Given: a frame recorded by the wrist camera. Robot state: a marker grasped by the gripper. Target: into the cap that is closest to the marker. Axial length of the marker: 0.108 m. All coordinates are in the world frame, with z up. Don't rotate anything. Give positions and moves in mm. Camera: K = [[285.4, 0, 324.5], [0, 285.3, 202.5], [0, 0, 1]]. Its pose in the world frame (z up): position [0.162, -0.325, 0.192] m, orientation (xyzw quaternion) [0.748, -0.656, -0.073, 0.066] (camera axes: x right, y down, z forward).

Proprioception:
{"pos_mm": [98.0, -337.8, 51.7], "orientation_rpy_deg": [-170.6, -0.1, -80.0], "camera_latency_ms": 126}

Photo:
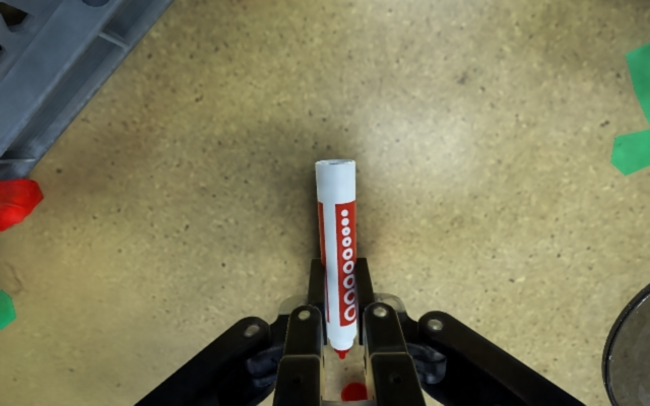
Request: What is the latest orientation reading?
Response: [-170.6, -0.1, -80.0]

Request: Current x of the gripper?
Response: 98.0
